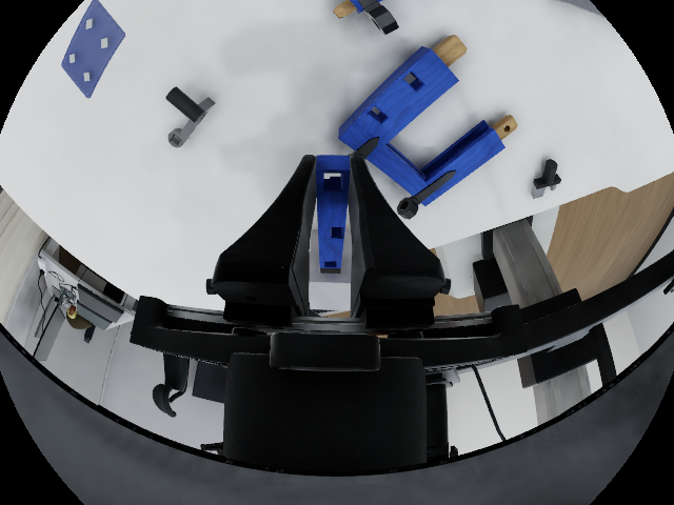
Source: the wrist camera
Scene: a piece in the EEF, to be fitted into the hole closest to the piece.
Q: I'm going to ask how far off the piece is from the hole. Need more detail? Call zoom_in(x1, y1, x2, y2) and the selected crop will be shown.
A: zoom_in(260, 190, 370, 300)
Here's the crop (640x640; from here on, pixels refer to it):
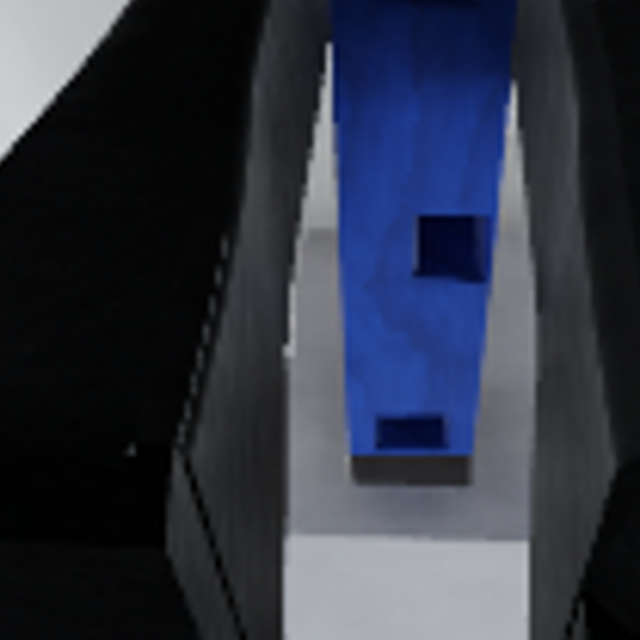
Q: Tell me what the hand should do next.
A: Tilt the piece's back end 6° to the far side, pivoting on its leading end. Turn it 3° clockwise, as seen from its back end. Move the piece 0.6 mm to the far side. Then slide it straight in.
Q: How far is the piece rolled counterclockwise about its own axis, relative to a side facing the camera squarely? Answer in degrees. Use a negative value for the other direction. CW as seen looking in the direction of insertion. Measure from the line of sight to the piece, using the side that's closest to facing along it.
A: 2
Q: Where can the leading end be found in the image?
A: (410, 415)
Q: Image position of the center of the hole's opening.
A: (409, 445)
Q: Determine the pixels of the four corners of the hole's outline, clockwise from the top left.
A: (348, 404), (472, 408), (472, 487), (343, 483)
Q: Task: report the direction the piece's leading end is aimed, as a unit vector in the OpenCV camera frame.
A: [-0.04, 0.53, 0.85]
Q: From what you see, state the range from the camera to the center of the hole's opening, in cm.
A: 19.3 cm
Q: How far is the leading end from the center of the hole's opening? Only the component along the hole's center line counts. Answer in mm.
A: 7.4 mm
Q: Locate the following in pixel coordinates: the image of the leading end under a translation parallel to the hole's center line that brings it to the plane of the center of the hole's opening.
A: (409, 448)
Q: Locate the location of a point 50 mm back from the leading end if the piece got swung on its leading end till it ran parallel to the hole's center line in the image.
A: (415, 131)
